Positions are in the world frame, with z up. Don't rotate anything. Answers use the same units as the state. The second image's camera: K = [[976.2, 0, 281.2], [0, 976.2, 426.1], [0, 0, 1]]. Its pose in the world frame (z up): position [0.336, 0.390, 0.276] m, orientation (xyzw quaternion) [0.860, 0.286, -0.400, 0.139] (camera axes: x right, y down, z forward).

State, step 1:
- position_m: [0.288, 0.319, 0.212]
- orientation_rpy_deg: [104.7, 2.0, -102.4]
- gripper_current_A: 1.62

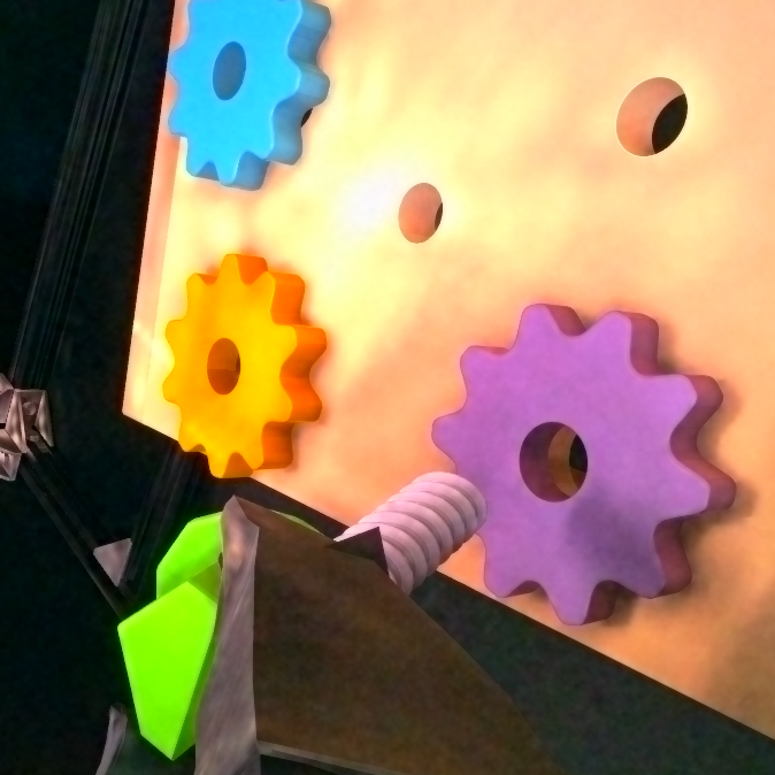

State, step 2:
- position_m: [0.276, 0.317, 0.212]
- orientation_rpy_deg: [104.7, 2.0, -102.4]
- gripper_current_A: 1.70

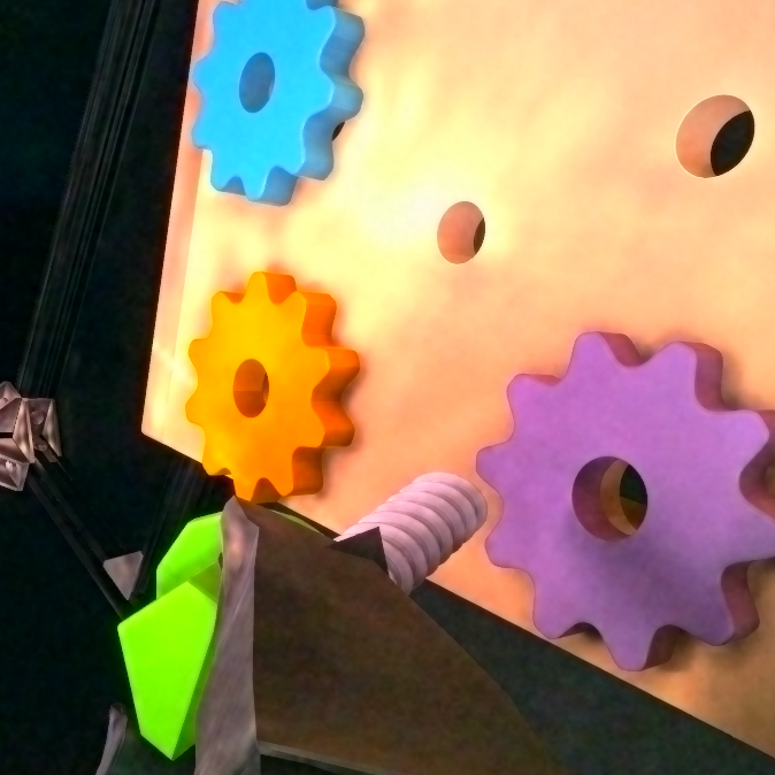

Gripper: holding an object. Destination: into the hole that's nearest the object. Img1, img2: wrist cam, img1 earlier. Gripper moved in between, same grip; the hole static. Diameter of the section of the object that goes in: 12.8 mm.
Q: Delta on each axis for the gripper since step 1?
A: [-0.012, -0.002, 0.000]

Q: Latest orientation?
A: [104.7, 2.0, -102.4]
